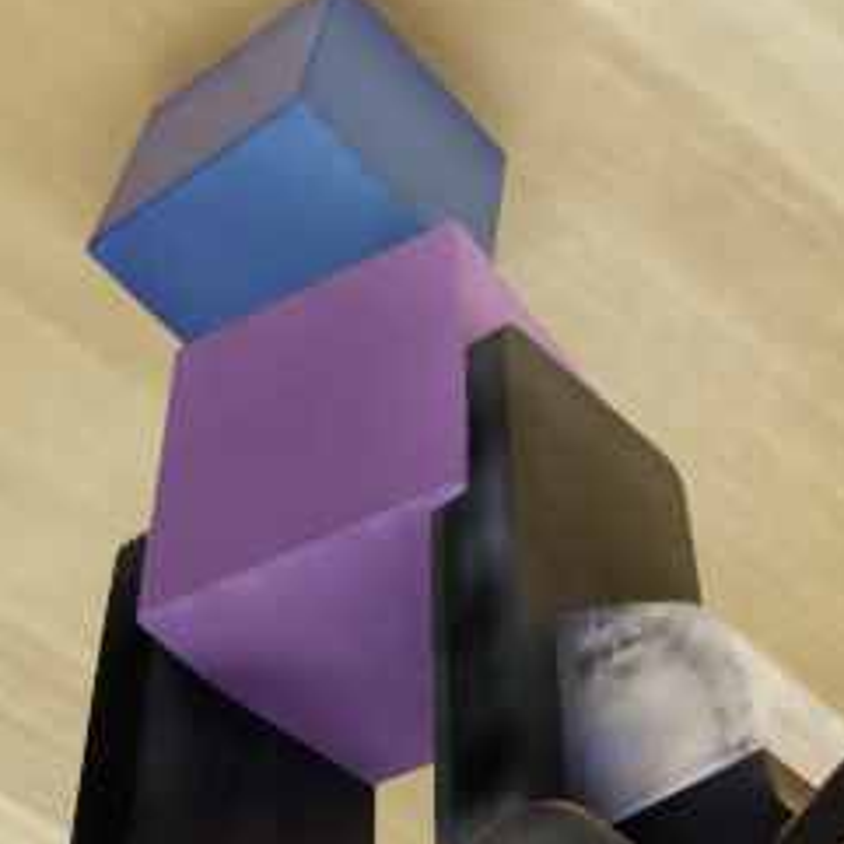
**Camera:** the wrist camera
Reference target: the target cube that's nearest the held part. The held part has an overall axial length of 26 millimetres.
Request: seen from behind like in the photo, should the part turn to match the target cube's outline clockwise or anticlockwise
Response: anticlockwise
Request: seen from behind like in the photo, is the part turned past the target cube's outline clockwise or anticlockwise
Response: clockwise
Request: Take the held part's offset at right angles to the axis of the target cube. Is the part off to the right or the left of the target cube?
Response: It's off to the right.
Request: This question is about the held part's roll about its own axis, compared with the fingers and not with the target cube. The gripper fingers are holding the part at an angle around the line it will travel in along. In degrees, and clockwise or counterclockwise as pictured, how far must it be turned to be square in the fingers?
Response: 8 degrees, counterclockwise
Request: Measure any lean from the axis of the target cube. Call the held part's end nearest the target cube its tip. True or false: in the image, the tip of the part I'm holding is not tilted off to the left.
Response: False
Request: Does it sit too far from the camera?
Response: No.
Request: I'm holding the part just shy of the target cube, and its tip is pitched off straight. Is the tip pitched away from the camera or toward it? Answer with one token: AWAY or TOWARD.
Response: TOWARD
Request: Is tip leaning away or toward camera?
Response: toward
